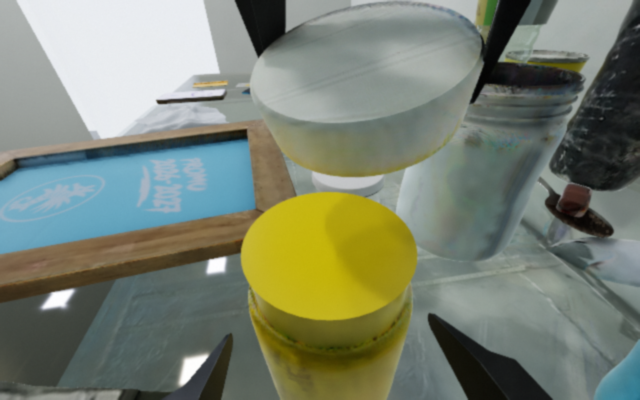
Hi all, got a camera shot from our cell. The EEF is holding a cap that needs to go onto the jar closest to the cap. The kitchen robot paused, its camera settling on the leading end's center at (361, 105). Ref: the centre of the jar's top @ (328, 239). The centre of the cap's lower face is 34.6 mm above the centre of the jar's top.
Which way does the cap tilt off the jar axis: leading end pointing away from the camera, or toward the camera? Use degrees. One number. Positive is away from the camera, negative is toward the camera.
20

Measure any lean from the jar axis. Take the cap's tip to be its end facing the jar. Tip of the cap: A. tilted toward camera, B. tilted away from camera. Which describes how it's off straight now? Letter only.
B

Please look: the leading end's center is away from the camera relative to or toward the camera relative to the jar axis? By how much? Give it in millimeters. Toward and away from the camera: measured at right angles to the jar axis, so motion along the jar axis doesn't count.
23.3 mm away

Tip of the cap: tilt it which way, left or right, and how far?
8° to the left
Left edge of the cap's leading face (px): (274, 116)
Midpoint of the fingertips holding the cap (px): (360, 100)
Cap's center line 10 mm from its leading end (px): (359, 74)
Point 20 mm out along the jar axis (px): (327, 185)
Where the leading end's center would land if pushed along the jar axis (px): (356, 197)
